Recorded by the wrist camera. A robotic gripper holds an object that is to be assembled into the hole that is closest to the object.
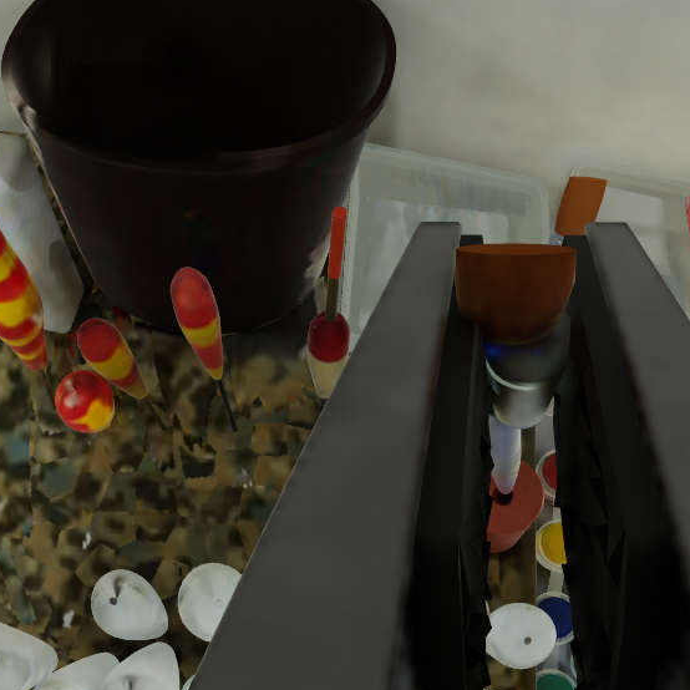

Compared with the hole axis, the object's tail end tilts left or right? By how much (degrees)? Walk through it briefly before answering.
Leading end at (505, 487)
50 mm back along its center line: (505, 462)
If it were straight, that would be at (488, 483)
The difference has a component of 16.3 px right
At about 5.7 px/mm, that's 16.3 / 5.7 = 2.9 mm
Its tail end leans asin(2.9 / 50) = 3° that way, so its leading end points left
Answer: 3° right
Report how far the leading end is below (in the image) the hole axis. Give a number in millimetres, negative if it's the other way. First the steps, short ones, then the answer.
Leading end at (505, 487), hole at (502, 495)
Gap along the axis ≈ 18.6 mm
Pushed straight in, it lands at (509, 488)
Its miss has a component of 6.3 px up in the image
Scale that way ≈ 3.84 px/mm
Offset = 6.3 / 3.84 = 1.6 mm
Answer: -1.6
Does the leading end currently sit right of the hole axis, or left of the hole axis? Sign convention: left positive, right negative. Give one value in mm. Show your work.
Leading end at (505, 487), hole at (502, 495)
Gap along the axis ≈ 18.6 mm
Pushed straight in, it lands at (509, 488)
Its miss has a component of 7.4 px right
Scale that way ≈ 3.88 px/mm
Offset = 7.4 / 3.88 = 1.9 mm
Answer: -1.9
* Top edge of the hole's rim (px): (502, 484)
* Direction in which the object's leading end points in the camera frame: [-0.02, 0.37, 0.93]
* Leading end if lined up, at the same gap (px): (497, 494)
